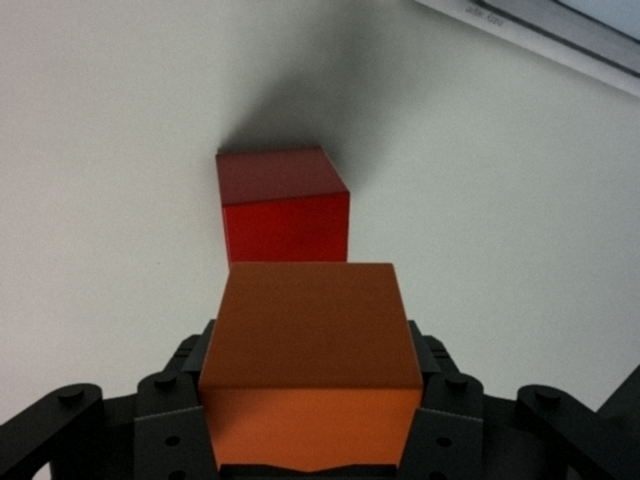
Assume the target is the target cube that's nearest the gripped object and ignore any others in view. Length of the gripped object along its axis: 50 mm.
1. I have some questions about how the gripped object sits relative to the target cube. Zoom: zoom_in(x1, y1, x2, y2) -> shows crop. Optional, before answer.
zoom_in(110, 100, 490, 480)
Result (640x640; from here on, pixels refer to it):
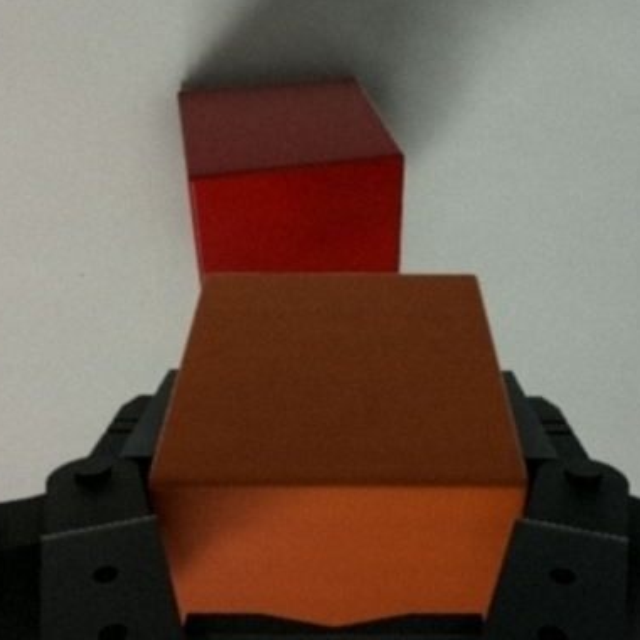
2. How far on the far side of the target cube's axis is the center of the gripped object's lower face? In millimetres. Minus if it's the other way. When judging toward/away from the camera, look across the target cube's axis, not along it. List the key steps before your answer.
Leading end at [341, 375], target cube at [302, 257]
Gap along the axis ≈ 42.6 mm
Pushed straight on, it lands at [303, 256]
Its miss has a component of 0.7 px nearer to the camera
Scale that way ≈ 3.37 px/mm
Offset = 0.7 / 3.37 = 0.2 mm
Final answer: -0.2
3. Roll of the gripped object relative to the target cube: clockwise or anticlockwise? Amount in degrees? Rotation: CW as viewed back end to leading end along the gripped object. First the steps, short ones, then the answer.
Across its leading end, its midline runs from [214, 375] to [466, 375]
Matched to the target cube, that would run from [215, 375] to [467, 375]
So it's rolled about 0°
Final answer: 0°
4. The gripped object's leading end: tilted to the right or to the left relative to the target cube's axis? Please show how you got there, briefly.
Leading end at [341, 375]
50 mm back along its center line: [338, 602]
If it were straight, that would be at [413, 603]
The difference has a component of 70.8 px to the left
At about 6.86 px/mm, that's 70.8 / 6.86 = 10.3 mm
Its back end leans asin(10.3 / 50) = 12° that way, so its leading end points to the right
Final answer: right
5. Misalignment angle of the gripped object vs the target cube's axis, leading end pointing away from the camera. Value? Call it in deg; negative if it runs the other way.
5
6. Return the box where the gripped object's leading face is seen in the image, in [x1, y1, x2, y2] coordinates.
[204, 269, 477, 465]
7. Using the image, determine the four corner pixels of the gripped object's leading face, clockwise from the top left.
[204, 269], [477, 270], [457, 465], [224, 464]
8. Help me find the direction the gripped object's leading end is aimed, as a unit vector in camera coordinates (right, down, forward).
[-0.01, -0.51, 0.86]
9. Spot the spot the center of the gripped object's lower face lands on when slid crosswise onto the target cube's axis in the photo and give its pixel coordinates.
[340, 376]
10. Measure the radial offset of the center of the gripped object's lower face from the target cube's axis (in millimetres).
0.3 mm
